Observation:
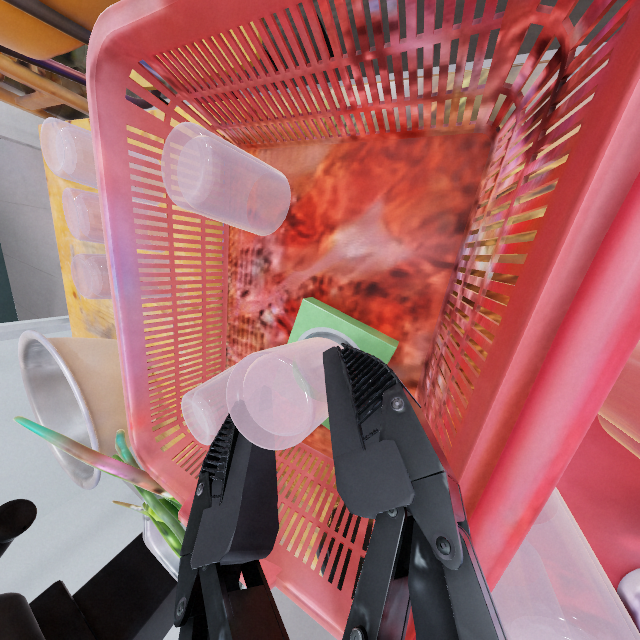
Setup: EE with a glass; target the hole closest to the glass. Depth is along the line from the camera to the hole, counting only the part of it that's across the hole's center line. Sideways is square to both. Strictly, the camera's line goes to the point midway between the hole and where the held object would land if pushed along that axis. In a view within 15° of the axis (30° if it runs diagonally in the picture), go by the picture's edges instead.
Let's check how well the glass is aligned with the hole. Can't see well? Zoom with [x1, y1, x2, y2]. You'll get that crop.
[190, 270, 430, 510]
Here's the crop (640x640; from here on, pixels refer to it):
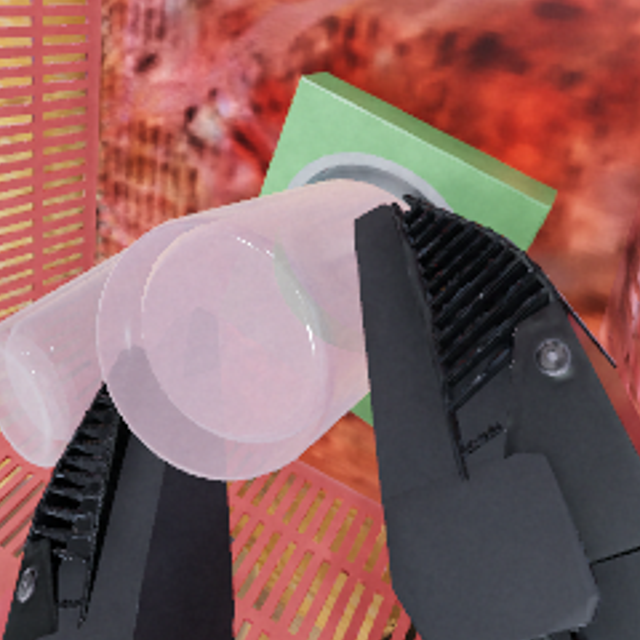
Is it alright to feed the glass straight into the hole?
Not yet. Tilt the glass's rear end 5.8° toward the bottom of the picture and 14.1° to the far side, pivoting on its leading end. Then slide it straight in.
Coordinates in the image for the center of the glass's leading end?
(352, 267)
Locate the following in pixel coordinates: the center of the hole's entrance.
(369, 248)
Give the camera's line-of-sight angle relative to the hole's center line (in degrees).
32.2°
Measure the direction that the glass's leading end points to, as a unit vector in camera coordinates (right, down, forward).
[0.34, 0.06, 0.94]
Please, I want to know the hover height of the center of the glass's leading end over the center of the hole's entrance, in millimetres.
17 mm
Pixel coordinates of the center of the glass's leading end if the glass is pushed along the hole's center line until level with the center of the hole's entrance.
(371, 249)
